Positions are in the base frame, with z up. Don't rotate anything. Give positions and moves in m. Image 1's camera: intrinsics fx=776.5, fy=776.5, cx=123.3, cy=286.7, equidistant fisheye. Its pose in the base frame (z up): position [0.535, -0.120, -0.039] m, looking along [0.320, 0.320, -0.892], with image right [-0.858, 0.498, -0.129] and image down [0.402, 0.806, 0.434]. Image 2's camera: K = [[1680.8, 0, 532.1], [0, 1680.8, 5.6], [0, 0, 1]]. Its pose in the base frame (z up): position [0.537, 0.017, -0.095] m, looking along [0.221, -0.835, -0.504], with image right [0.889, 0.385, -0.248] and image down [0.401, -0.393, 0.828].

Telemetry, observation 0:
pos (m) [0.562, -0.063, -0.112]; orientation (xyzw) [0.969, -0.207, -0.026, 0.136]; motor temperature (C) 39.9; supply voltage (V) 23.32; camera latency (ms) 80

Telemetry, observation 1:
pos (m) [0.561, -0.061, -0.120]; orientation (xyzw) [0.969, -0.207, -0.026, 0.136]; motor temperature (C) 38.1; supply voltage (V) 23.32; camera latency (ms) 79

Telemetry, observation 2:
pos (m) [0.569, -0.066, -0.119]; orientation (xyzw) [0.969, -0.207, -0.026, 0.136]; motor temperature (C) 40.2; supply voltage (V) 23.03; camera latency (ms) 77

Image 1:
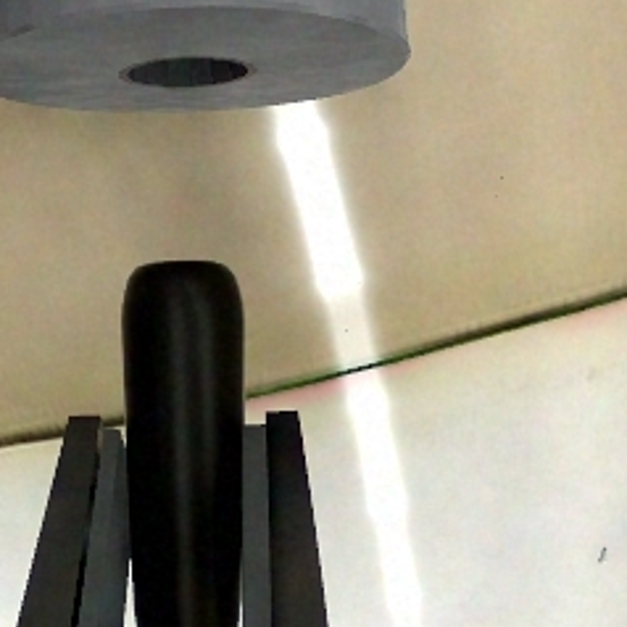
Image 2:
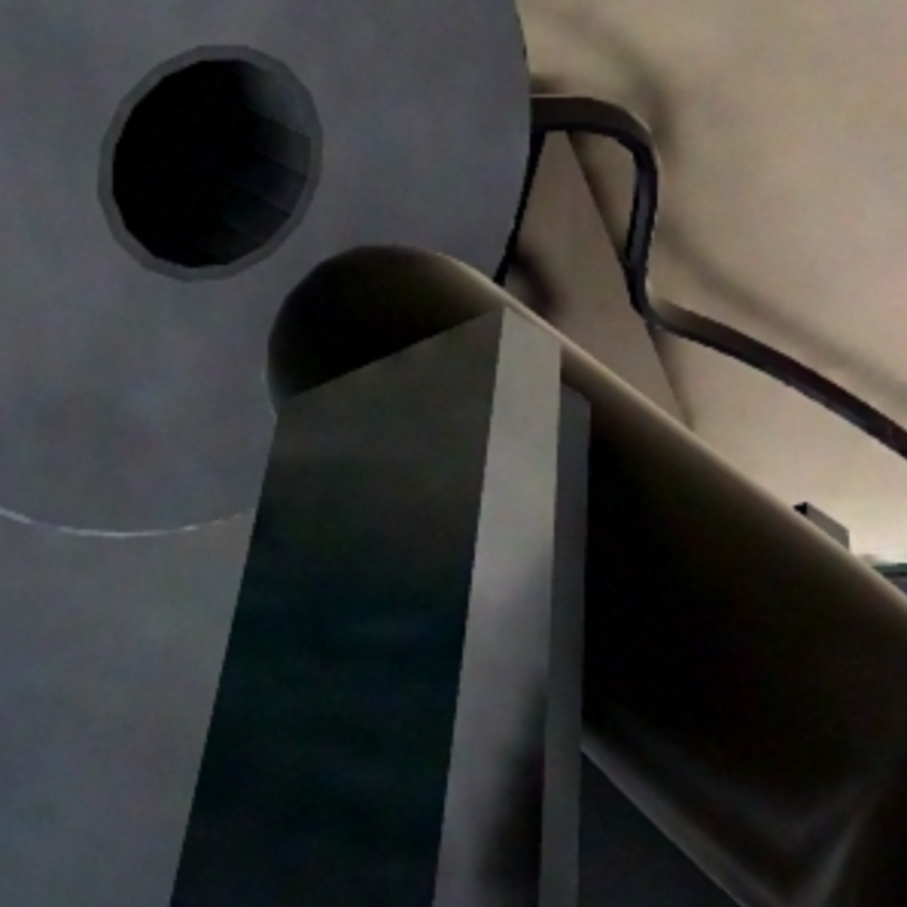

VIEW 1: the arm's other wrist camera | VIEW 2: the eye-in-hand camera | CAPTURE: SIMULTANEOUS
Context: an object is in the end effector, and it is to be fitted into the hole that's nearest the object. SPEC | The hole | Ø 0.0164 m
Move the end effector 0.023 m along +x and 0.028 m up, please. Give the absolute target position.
[0.592, -0.066, -0.091]

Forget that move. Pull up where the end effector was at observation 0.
[0.562, -0.063, -0.112]
